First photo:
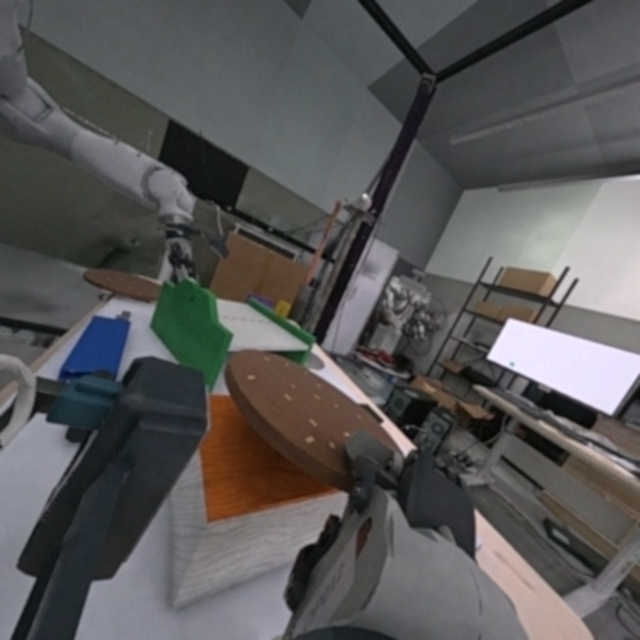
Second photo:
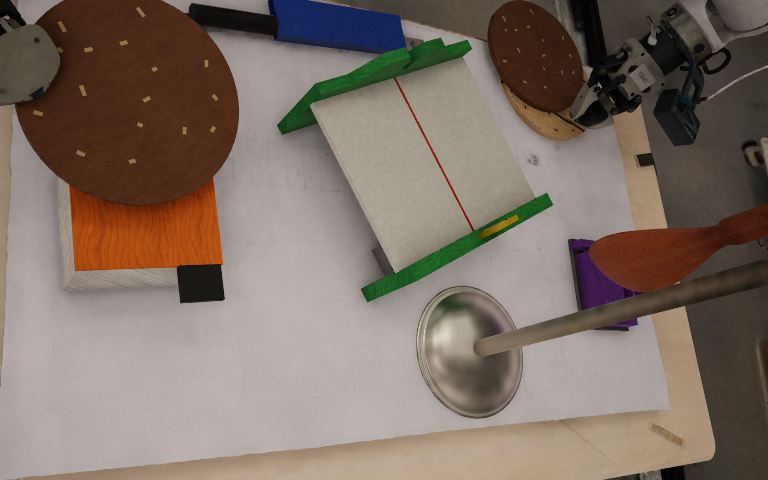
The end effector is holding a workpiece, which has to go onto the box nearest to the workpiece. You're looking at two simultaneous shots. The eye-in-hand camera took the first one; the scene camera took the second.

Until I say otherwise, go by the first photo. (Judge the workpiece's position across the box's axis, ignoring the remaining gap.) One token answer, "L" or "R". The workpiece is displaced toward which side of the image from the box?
L
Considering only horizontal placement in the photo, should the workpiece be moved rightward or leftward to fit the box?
It should be moved rightward.
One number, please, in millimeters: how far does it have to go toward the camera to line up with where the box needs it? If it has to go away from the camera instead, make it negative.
-25.4 mm
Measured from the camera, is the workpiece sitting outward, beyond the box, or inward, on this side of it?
Inward
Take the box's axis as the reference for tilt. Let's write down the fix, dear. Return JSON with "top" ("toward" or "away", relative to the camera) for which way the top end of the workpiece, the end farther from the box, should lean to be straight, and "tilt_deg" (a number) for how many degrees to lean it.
{"top": "toward", "tilt_deg": 9}
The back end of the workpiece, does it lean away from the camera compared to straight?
Yes
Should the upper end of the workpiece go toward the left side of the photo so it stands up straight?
Yes
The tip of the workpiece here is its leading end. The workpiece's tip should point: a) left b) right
b
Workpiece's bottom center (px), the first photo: (315, 411)
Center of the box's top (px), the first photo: (312, 434)
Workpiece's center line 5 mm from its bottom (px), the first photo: (318, 406)
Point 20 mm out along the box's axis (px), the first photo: (320, 417)
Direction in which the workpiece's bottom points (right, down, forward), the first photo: [-0.53, 0.85, 0.02]
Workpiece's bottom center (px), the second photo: (133, 99)
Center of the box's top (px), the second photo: (142, 145)
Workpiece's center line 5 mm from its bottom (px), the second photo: (135, 98)
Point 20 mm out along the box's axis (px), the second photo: (147, 136)
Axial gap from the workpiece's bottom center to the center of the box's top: 37.2 mm
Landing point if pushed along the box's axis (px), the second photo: (123, 119)
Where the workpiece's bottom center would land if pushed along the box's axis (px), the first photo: (299, 446)
